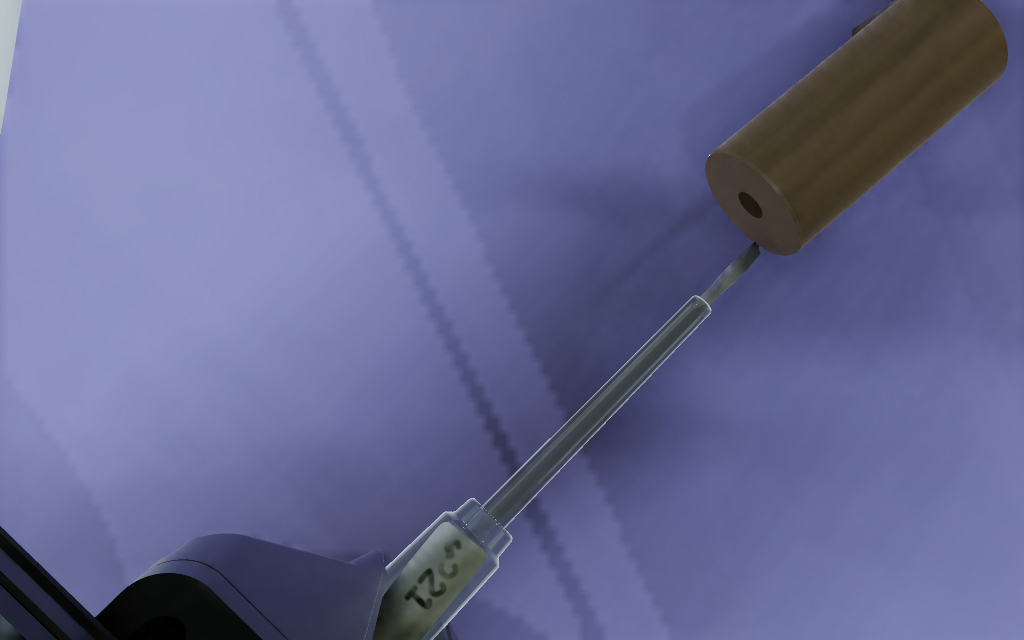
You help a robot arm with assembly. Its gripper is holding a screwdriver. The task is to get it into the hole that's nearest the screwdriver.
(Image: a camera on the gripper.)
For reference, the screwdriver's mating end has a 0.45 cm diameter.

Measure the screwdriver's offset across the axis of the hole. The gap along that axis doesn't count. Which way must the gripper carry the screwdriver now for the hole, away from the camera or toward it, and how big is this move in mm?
Toward the camera, 3.5 mm.
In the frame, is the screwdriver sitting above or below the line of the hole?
Below
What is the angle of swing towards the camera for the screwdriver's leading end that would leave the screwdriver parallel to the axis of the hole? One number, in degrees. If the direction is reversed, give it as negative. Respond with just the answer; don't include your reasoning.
0
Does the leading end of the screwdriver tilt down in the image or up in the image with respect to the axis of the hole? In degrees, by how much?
Up, 5°
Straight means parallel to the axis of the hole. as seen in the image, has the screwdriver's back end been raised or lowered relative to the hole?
it's been lowered.
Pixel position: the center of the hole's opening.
[750, 205]
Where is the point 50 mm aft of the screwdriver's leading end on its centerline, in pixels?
[560, 448]
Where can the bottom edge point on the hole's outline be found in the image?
[761, 217]
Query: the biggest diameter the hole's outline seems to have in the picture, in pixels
33 px
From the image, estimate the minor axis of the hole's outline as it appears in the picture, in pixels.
14 px
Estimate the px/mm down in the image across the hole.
5.7
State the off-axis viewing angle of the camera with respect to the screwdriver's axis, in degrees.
68°
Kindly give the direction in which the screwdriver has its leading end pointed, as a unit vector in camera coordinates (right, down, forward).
[0.71, -0.69, 0.16]
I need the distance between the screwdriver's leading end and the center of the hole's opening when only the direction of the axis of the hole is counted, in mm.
2.7 mm
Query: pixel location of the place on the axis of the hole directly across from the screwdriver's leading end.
[739, 214]
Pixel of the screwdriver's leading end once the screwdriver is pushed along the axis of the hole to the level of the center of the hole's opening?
[768, 238]
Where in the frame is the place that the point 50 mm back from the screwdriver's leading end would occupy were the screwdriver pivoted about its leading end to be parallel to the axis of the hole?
[542, 429]
